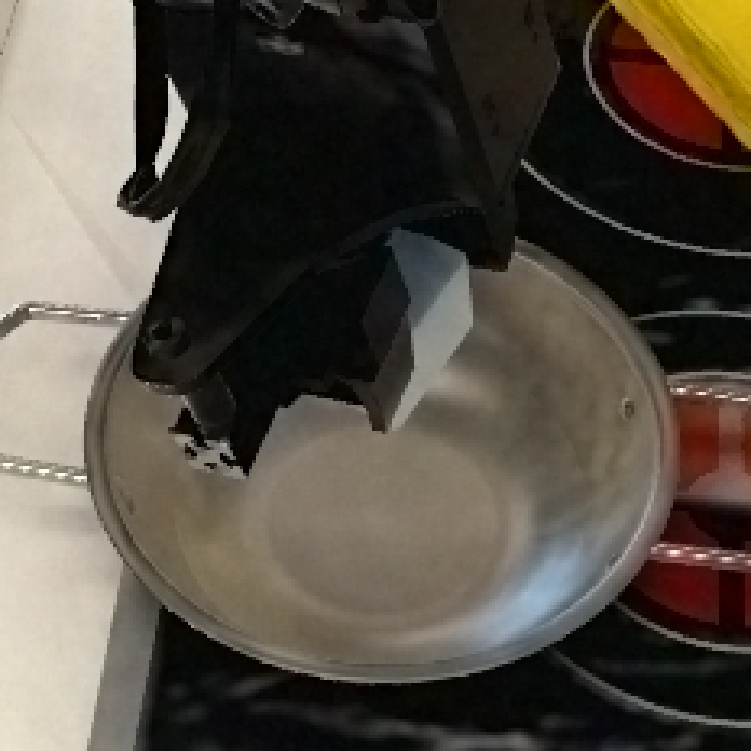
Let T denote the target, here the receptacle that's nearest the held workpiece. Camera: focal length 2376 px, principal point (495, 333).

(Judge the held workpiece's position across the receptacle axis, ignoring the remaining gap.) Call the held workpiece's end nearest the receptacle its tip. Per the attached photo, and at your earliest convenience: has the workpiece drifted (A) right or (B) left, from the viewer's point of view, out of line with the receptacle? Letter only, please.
B
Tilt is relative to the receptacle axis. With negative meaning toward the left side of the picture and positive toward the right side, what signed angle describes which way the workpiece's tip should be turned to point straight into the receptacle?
-4.5°
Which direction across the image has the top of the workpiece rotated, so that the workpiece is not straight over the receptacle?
Left
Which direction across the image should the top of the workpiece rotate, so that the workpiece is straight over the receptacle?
Right
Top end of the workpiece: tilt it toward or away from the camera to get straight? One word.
away
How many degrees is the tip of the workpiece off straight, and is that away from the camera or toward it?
10.8°, away from the camera
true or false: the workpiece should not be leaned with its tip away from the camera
true
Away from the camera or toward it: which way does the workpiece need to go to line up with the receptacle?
toward
